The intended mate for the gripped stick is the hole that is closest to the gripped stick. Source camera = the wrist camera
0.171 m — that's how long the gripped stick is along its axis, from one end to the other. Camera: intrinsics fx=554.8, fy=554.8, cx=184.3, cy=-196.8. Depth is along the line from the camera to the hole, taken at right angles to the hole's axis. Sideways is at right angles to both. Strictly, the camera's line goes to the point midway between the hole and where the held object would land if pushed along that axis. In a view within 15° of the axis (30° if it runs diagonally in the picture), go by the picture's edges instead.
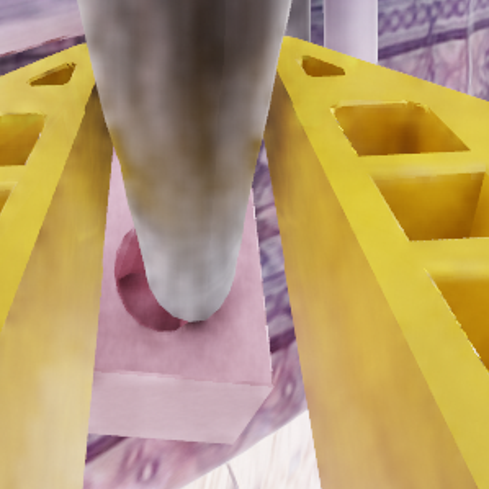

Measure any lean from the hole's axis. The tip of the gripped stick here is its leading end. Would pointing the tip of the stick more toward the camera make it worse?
No
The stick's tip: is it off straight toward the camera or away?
Away, by 18°.
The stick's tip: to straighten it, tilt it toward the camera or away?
Toward, by 18°.
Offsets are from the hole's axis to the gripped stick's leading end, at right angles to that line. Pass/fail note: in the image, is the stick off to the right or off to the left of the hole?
Off to the right
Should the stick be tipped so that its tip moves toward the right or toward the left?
Its tip should move toward the left.
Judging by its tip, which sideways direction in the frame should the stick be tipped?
Left
